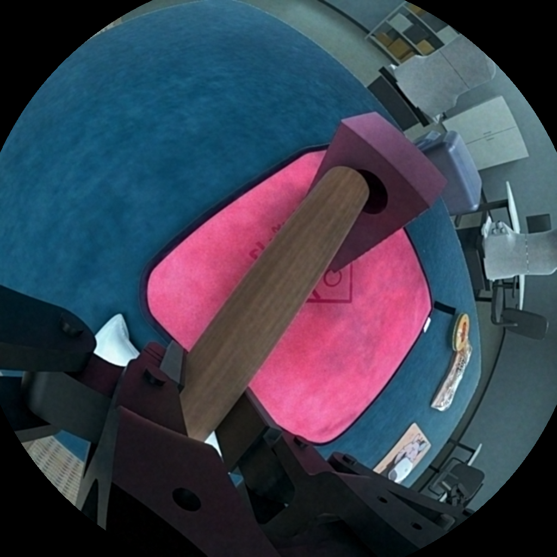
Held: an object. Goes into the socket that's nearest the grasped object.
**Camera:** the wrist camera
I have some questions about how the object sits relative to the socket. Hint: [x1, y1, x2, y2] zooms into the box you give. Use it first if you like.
[160, 60, 450, 350]
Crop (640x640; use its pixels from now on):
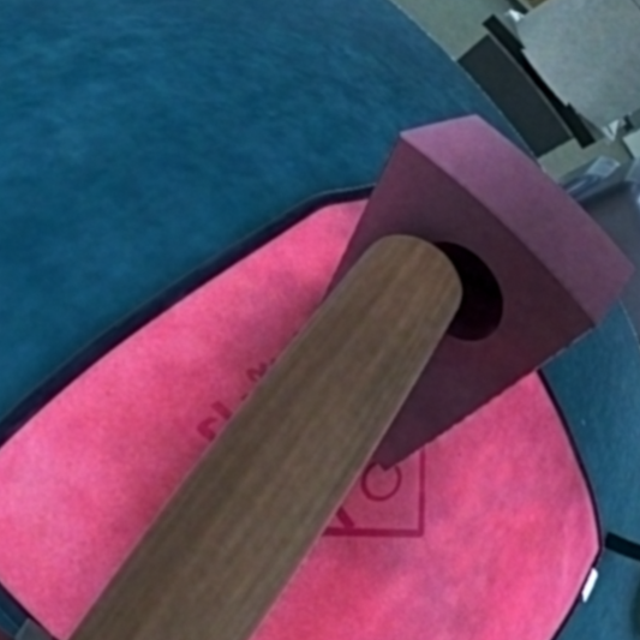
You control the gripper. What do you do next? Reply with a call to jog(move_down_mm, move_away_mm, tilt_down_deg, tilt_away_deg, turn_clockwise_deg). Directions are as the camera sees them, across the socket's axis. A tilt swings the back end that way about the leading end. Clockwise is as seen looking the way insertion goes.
jog(8.7, -4.1, -14, 2, 0)
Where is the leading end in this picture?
(415, 275)
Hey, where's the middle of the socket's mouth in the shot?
(454, 292)
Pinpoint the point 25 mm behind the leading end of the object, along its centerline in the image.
(369, 341)
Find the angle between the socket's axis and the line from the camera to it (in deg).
41.1
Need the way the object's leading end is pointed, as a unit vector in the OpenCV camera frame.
[0.56, -0.79, 0.26]
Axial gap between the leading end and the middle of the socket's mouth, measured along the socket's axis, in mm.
3.2 mm
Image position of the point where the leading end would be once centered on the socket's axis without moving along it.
(447, 298)
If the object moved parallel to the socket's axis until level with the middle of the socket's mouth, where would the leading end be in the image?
(422, 270)
